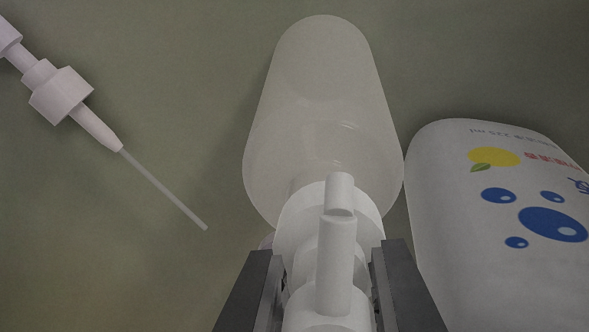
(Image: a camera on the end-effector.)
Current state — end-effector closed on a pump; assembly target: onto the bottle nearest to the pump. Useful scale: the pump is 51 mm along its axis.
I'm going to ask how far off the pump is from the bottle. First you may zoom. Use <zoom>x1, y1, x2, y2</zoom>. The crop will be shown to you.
<zoom>150, 22, 460, 332</zoom>
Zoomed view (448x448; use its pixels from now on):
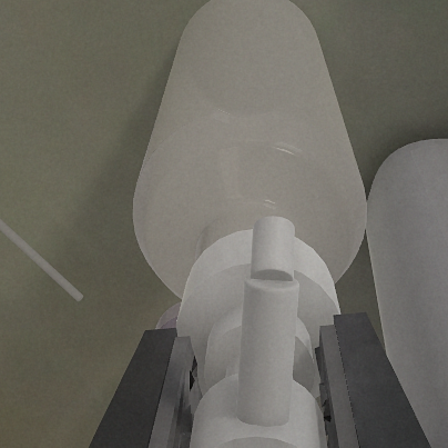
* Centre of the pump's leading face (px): (259, 299)
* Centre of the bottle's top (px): (248, 252)
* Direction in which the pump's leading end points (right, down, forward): [0.06, -0.26, 0.96]
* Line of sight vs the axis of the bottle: 31°
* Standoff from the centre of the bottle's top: 12.1 mm
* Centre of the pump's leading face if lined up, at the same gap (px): (249, 290)
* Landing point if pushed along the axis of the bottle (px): (258, 260)
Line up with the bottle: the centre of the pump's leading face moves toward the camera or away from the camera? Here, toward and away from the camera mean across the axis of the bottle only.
Toward
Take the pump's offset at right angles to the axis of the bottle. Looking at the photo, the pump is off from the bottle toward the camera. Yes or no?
No
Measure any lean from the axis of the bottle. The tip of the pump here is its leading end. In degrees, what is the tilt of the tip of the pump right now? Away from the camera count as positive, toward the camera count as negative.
+13°
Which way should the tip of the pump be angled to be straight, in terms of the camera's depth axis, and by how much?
Toward the camera, 13°
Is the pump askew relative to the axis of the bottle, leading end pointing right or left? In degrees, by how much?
0°
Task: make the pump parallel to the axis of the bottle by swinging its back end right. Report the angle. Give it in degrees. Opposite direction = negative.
0
